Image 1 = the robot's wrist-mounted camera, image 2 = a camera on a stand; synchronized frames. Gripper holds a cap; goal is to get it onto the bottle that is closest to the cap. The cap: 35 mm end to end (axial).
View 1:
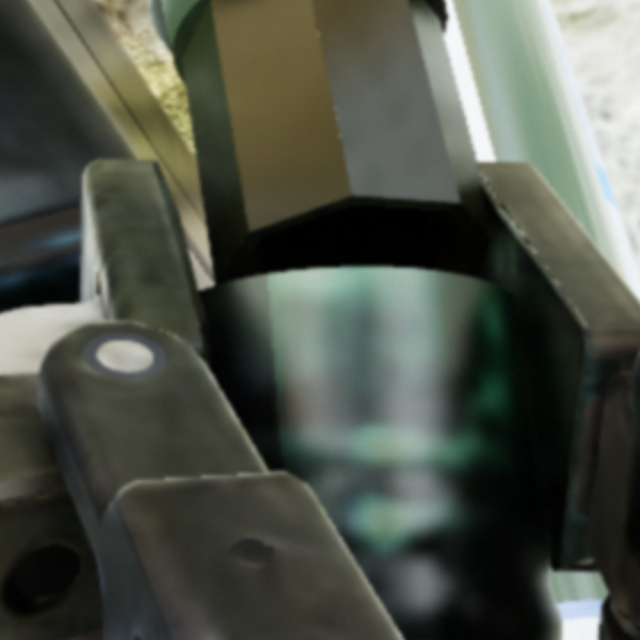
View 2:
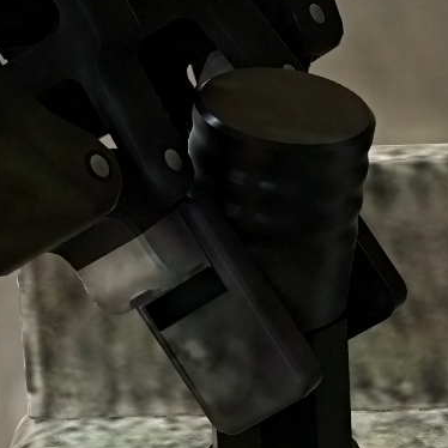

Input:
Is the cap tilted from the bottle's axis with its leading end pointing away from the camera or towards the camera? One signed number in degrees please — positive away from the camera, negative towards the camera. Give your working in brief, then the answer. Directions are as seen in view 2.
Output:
If it were straight, the cap would be seen about 69° from end-on
It's seen about 61° from end-on
Its back end leans 69 - 61 = 8° towards the camera, so its leading end points away from the camera
Final answer: 8
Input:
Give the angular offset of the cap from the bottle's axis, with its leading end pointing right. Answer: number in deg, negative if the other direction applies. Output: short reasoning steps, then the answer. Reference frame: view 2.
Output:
Leading end at (258, 288)
30 mm back along its center line: (281, 133)
If it were straight, that would be at (249, 123)
The difference has a component of 31.5 px right
At about 5.93 px/mm, that's 31.5 / 5.93 = 5.3 mm
Its back end leans asin(5.3 / 30) = 10° that way, so its leading end points left
Final answer: -10
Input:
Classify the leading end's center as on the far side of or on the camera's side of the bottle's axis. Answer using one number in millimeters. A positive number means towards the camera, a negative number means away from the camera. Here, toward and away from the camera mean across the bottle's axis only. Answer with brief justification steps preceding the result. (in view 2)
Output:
View 2: leading end at (258, 288), bottle at (275, 314)
View 1: leading end at (336, 317), bottle at (355, 268)
Let g be the gap along the axis, d the offset away from view 2's camera, and s the offset to the right in view 2
s ≈ -2.7 mm
In view 2 it looks 4.6 mm out along the axis: 0.93 g + 0.36 d = 4.6
In view 1 it looks -2.5 mm across the axis (right is positive): 0.98 d + 0.21 s = -2.5
Solving: g = 5.7 mm, d = -2.0 mm
Final answer: 2.0
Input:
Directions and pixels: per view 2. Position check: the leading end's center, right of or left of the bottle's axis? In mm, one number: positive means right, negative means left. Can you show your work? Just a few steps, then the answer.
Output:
Leading end at (258, 288), bottle at (275, 314)
Gap along the axis ≈ 5.7 mm
Pushed straight on, it lands at (260, 319)
Its miss has a component of 15.4 px left
Scale that way ≈ 5.77 px/mm
Offset = 15.4 / 5.77 = 2.7 mm
Final answer: -2.7
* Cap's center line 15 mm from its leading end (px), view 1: (351, 489)
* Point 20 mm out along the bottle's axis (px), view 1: (398, 476)
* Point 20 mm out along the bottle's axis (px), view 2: (269, 205)
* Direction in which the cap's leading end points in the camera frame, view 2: [-0.15, 0.87, 0.47]
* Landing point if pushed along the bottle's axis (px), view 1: (325, 261)
